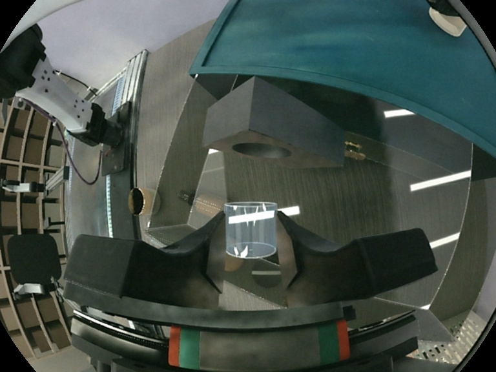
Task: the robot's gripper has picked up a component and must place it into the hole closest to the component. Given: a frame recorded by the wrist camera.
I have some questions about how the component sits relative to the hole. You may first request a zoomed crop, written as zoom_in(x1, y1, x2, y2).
zoom_in(170, 80, 360, 270)
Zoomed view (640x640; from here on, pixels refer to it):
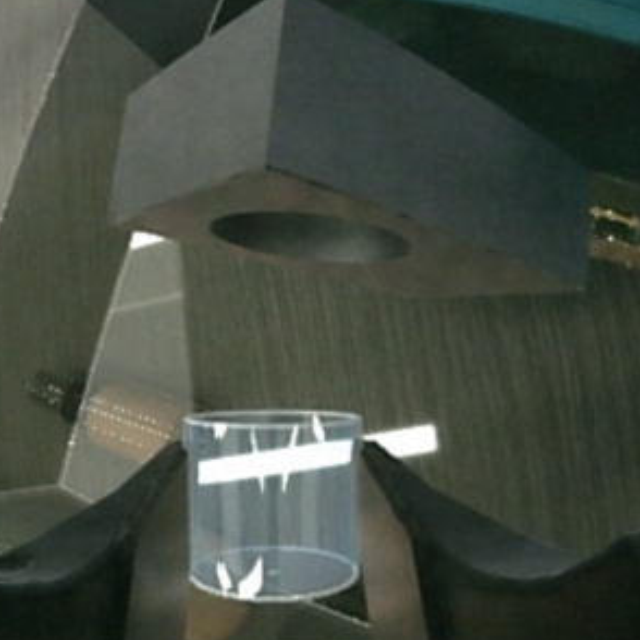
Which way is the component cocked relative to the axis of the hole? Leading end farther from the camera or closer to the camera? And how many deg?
2° closer
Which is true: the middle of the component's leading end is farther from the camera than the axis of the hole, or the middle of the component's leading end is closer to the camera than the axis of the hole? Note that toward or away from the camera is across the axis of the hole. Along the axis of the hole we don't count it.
Farther
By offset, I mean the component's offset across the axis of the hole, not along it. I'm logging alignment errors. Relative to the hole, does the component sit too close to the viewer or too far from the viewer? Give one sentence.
It sits too far from the viewer.
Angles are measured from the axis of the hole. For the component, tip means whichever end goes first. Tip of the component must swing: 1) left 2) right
2
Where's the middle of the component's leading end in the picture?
x=272, y=416
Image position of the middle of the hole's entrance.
x=310, y=240
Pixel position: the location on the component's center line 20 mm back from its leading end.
x=272, y=507
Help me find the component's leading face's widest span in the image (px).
178
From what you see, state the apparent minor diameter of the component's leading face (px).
14
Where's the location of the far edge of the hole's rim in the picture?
x=306, y=259
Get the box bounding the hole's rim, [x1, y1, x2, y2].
[208, 211, 412, 262]
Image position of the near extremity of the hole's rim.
x=314, y=214
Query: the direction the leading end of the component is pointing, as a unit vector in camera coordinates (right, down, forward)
[0.00, -1.00, 0.01]
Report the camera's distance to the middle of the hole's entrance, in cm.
13.4 cm
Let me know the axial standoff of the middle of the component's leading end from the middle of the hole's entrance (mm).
36.8
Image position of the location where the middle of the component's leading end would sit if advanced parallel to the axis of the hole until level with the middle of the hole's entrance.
x=291, y=248
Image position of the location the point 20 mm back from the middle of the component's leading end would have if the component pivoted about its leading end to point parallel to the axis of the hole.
x=262, y=507
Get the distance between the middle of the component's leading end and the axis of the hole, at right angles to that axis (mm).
11.1
